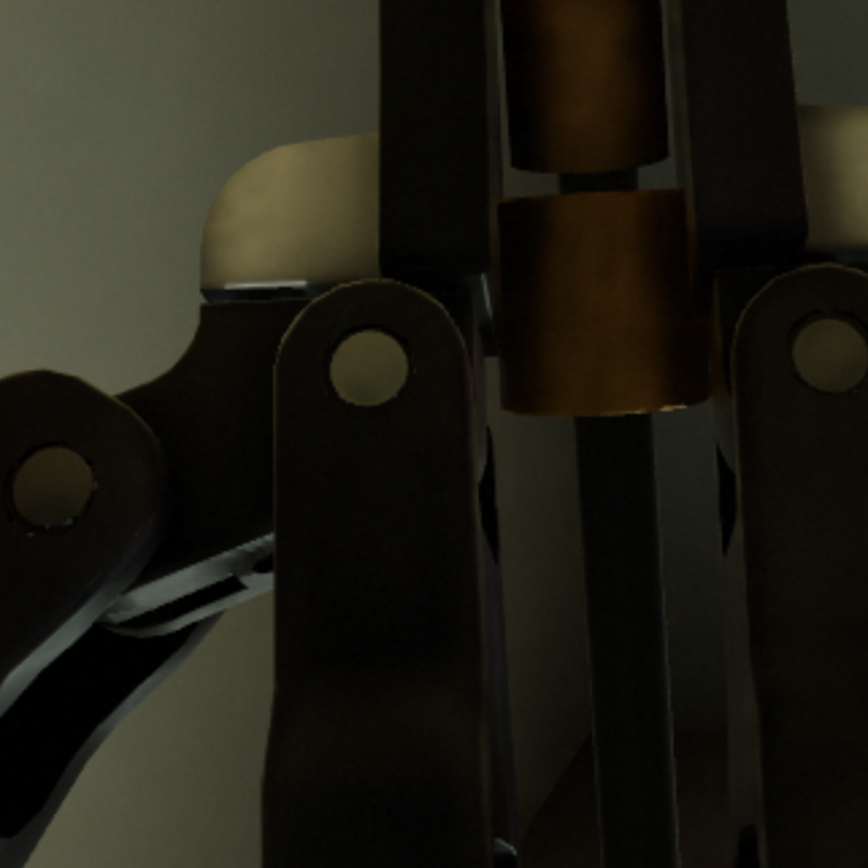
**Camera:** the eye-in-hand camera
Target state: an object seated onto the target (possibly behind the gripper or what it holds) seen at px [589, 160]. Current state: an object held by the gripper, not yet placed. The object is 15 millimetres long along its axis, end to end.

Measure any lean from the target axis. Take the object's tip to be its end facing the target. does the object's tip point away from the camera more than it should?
yes
